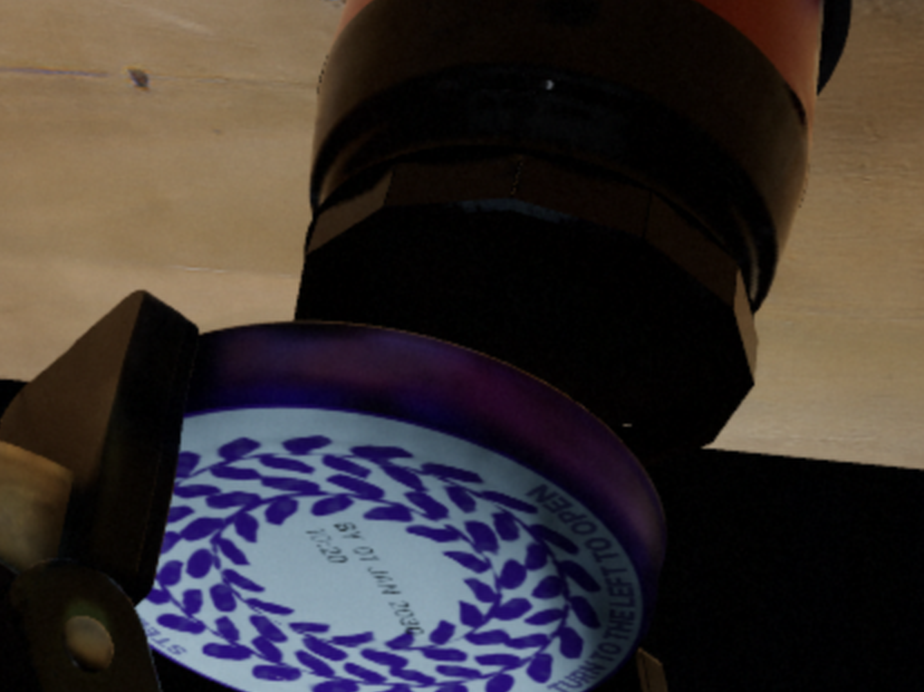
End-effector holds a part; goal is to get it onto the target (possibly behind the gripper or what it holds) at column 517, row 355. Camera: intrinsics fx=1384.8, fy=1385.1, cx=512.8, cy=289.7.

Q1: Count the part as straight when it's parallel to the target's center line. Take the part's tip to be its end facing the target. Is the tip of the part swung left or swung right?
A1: It's swung left.

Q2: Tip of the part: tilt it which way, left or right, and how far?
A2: 3° to the right

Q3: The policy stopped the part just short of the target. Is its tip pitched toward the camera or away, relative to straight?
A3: Its tip is pitched away from the camera.

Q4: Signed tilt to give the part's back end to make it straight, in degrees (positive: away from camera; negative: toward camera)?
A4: +6°

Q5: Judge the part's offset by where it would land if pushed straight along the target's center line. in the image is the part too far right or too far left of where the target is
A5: too far left

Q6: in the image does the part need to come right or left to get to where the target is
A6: right

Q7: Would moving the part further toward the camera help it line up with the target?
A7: No
